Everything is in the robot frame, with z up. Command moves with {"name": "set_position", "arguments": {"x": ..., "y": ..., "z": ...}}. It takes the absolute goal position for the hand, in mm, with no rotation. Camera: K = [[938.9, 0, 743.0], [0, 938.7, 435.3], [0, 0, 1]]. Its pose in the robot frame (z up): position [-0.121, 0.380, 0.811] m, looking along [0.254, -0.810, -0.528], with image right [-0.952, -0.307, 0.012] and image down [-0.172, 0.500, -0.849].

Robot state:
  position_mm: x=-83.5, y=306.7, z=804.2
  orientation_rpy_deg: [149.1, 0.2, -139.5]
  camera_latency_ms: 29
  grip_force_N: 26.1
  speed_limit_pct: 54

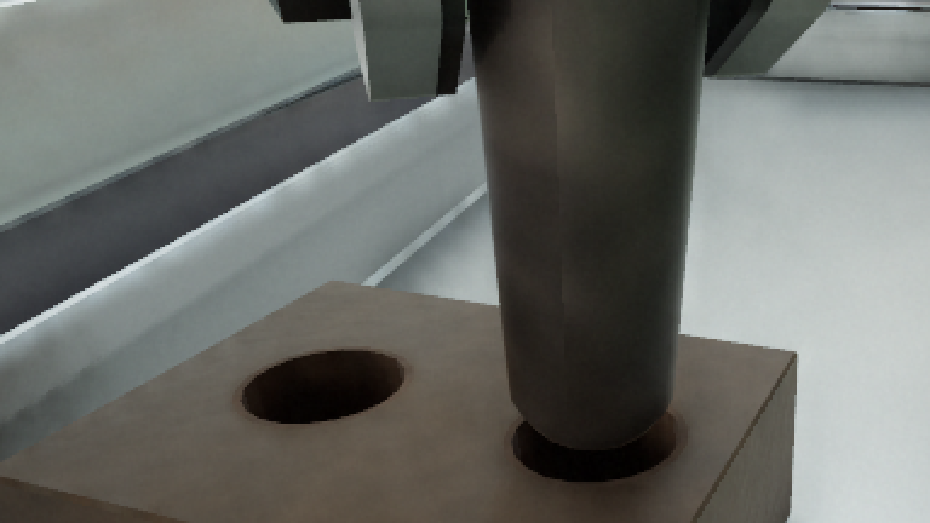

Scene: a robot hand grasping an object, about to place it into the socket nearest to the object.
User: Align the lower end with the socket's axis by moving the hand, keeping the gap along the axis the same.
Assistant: {"name": "set_position", "arguments": {"x": -83.6, "y": 306.6, "z": 804.2}}
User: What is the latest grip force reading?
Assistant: 26.1 N
